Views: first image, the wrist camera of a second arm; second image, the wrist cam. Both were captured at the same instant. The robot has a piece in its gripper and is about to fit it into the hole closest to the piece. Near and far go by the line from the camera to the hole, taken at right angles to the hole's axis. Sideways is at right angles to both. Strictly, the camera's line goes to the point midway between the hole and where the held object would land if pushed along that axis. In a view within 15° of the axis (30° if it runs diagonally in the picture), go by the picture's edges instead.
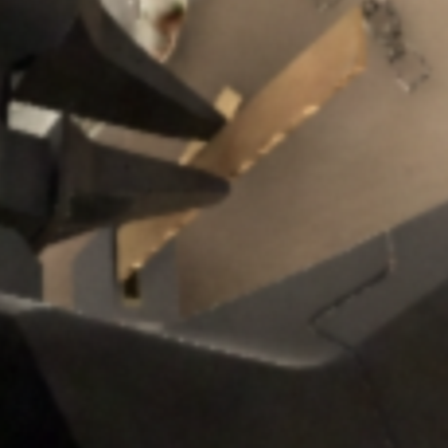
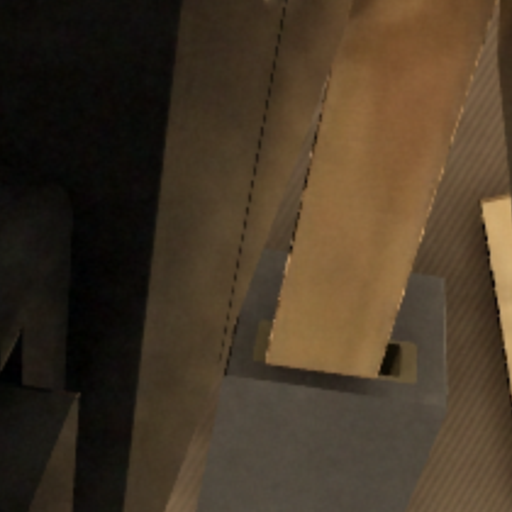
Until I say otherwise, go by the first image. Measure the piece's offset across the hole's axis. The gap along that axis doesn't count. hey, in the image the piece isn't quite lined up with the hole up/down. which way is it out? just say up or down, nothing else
up
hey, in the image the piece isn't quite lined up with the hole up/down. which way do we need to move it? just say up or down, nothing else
down
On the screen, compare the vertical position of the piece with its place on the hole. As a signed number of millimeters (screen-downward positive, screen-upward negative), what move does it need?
+5.7 mm
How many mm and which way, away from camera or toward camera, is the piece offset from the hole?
1.7 mm toward the camera.
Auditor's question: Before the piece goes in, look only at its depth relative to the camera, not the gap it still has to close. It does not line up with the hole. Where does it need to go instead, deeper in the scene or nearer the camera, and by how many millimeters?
Deeper in the scene, 1.7 mm
